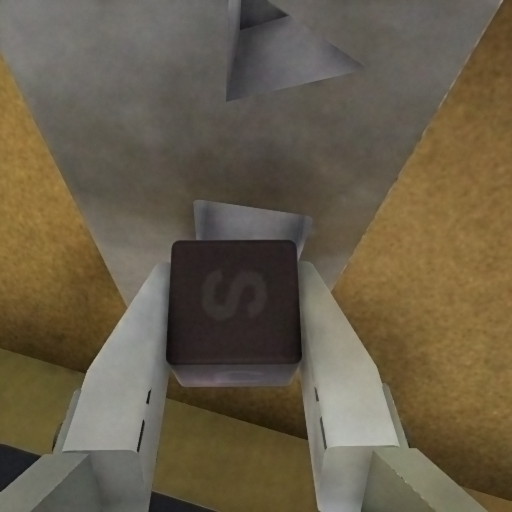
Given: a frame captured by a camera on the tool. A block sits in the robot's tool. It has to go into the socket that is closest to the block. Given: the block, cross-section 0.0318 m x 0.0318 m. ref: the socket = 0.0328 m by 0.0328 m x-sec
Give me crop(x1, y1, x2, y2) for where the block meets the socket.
crop(70, 110, 350, 390)
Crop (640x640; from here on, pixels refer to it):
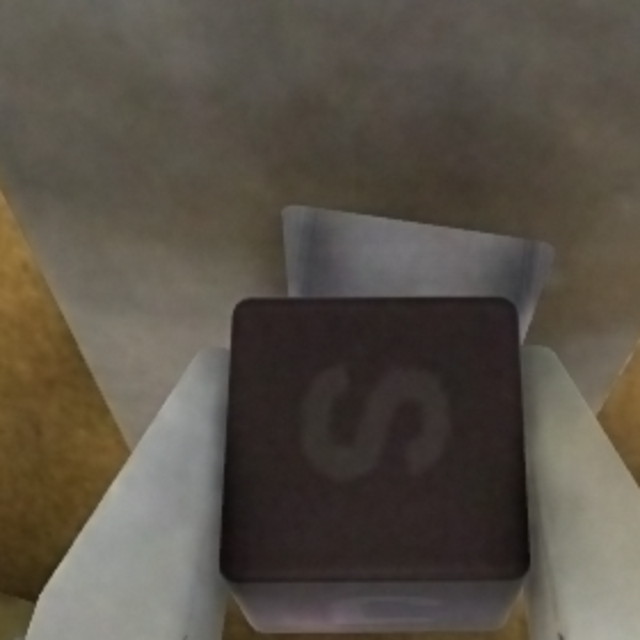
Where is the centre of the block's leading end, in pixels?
(377, 346)
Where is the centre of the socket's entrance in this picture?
(411, 284)
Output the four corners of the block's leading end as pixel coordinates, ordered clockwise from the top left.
(231, 290), (518, 290), (496, 392), (261, 393)
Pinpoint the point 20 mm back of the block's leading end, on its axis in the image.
(377, 506)
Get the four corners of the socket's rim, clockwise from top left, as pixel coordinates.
(281, 202), (558, 243), (519, 351), (290, 317)
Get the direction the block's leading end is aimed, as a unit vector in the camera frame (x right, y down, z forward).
[-0.01, -0.91, 0.40]
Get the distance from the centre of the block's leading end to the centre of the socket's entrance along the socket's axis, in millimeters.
11.4 mm
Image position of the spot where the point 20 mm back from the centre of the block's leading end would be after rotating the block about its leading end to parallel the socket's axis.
(352, 505)
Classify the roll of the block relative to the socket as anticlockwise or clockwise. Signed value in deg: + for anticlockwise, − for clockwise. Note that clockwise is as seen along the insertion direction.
+3
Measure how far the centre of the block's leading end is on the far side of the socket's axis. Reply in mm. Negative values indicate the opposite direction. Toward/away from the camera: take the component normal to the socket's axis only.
-4.7
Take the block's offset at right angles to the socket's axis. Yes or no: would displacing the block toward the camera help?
No
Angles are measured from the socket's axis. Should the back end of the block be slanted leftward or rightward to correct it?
It should be slanted leftward.
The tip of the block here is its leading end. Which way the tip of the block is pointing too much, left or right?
It points too much to the left.
